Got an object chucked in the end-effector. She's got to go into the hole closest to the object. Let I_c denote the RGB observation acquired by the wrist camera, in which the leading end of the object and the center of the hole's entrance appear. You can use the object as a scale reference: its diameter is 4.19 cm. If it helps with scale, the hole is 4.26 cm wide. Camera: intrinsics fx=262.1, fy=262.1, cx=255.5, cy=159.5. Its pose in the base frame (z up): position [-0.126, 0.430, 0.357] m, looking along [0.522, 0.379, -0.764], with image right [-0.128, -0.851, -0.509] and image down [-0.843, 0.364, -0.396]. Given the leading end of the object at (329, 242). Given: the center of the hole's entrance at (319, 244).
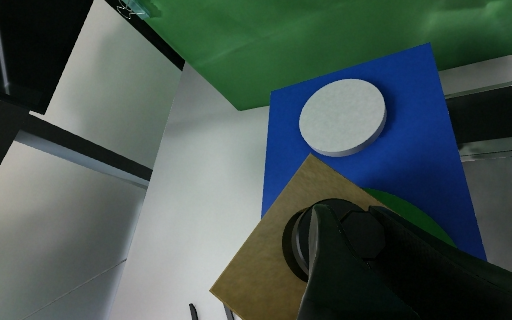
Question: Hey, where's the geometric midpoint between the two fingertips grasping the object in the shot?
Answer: (347, 218)
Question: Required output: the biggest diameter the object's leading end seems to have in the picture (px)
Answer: 83 px
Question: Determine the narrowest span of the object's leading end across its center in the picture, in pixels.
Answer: 74 px
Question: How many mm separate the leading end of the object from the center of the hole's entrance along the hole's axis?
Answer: 4.2 mm
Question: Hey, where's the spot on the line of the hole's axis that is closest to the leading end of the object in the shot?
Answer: (322, 244)
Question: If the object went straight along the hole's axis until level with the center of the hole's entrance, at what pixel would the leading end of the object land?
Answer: (327, 242)
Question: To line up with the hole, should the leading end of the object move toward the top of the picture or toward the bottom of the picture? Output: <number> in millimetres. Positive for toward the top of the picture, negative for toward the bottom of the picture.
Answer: -0.4
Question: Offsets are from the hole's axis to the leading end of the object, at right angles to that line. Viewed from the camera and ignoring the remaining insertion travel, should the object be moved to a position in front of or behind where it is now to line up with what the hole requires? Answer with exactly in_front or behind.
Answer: in_front
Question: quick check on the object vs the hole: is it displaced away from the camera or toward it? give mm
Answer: away from the camera, 4.2 mm
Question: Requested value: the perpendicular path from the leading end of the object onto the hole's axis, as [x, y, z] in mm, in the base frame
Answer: [-0.4, 3.6, 2.2]
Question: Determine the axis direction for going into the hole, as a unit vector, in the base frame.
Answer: [0.21, 0.53, -0.82]
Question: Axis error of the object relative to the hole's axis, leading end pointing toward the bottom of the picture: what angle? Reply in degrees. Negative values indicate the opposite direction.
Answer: 1.8
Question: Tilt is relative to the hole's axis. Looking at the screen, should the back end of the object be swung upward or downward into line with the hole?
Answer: downward
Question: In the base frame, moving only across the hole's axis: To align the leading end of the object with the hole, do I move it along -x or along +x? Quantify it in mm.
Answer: -x, 0.4 mm
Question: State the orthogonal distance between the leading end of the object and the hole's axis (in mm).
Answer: 4.2 mm
